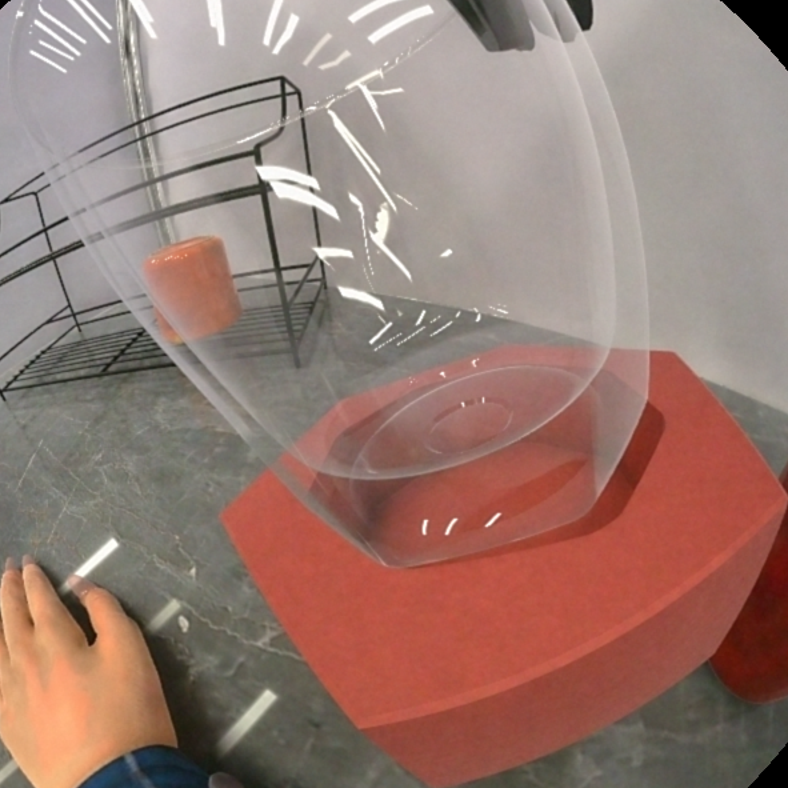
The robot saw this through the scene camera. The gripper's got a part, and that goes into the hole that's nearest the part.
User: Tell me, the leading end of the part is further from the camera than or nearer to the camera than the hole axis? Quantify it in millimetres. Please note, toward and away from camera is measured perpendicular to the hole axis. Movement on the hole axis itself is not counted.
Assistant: 10.2 mm nearer
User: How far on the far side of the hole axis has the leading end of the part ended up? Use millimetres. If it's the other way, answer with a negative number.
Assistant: -10.2
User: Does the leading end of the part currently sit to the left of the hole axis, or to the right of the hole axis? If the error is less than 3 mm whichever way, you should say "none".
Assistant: none
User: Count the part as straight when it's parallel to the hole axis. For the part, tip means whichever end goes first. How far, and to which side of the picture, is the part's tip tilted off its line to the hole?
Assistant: 6.8° to the right
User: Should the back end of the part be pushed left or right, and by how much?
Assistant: Right, 6.8°
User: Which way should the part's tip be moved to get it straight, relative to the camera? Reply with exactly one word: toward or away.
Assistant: toward
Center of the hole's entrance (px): [479, 428]
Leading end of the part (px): [469, 431]
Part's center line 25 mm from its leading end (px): [419, 308]
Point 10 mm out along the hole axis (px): [470, 386]
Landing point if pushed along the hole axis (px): [475, 454]
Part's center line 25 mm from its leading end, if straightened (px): [435, 300]
